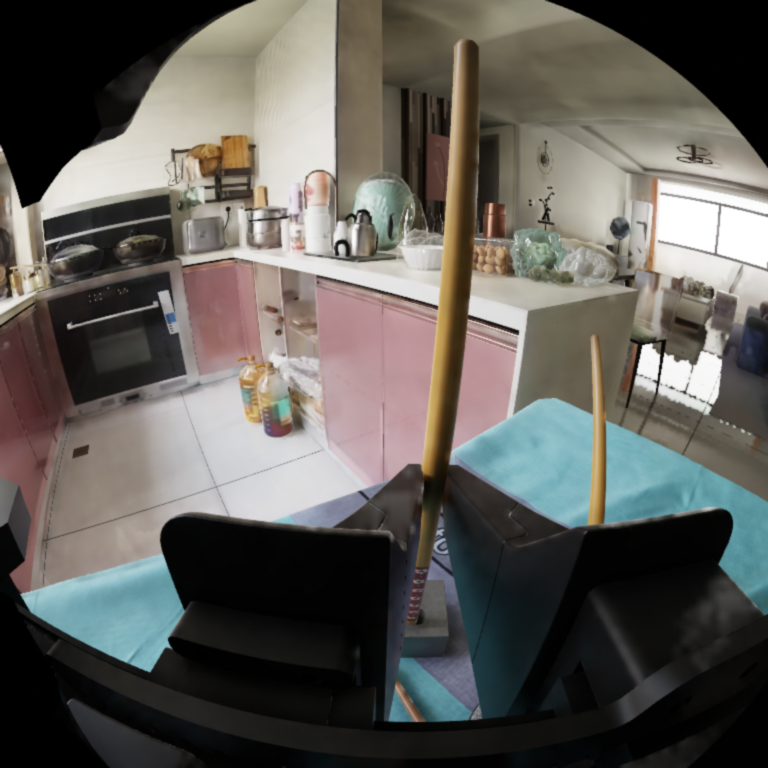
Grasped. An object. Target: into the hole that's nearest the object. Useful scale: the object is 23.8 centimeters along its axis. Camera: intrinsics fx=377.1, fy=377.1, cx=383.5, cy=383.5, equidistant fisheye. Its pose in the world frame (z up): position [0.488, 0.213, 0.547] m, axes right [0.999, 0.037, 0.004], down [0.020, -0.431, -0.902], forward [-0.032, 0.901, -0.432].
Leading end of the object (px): (410, 619)
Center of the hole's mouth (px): (415, 616)
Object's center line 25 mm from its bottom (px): (412, 606)
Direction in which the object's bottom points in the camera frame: [0.01, 0.79, 0.61]
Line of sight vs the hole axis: 29 degrees
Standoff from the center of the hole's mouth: 1.4 mm
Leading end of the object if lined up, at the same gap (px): (415, 615)
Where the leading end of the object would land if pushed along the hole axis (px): (410, 620)
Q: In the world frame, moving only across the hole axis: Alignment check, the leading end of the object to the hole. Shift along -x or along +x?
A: +x
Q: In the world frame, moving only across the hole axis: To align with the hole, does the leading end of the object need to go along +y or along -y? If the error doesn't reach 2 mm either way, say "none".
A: +y
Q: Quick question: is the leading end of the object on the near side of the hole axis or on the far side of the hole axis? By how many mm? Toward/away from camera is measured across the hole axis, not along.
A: 3.3 mm to the near side
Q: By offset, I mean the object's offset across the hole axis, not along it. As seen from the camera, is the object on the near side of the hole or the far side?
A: near
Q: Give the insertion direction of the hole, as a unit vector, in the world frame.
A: [0.00, 0.00, -1.00]
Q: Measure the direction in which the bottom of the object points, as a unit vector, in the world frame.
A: [0.00, 0.21, -0.98]
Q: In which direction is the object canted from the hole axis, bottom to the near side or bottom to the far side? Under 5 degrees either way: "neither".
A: Far side
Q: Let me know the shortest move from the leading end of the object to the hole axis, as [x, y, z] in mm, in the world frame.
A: [2.9, 3.0, 0.0]
